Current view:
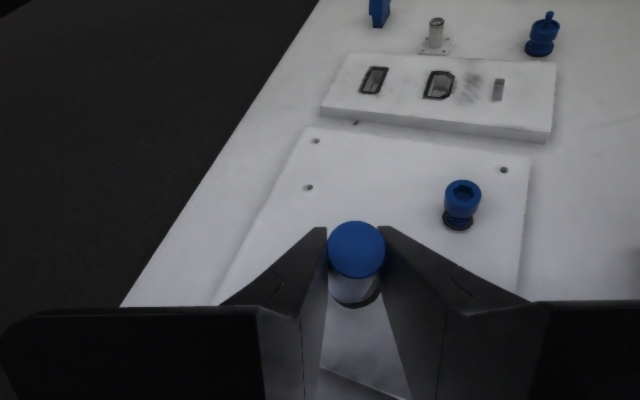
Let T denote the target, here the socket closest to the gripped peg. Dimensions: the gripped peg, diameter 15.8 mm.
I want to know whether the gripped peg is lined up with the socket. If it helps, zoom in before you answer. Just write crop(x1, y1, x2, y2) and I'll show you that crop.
crop(260, 180, 410, 330)
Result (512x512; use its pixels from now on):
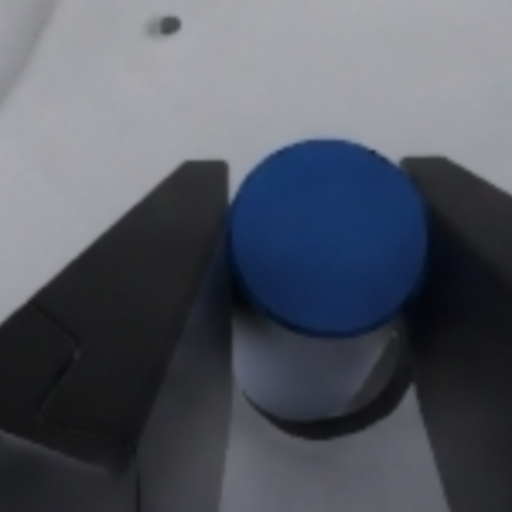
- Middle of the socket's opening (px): (325, 345)
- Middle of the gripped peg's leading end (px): (299, 350)
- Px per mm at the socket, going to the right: 8.6
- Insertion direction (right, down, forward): [0.20, 0.55, 0.81]
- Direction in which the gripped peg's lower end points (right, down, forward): [0.03, 0.39, 0.92]
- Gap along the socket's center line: 2.7 mm
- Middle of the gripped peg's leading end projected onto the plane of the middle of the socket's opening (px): (302, 358)
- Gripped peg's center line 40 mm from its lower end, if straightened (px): (235, 184)
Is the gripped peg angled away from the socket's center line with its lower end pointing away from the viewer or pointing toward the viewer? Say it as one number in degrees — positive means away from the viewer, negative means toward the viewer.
13
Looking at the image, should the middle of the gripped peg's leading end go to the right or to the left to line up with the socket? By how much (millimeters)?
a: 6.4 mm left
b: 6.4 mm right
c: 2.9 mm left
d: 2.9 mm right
d
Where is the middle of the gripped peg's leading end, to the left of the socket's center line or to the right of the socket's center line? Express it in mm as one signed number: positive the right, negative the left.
-2.9
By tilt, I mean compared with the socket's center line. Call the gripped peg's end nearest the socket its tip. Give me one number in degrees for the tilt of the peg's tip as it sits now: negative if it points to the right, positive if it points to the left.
+7°
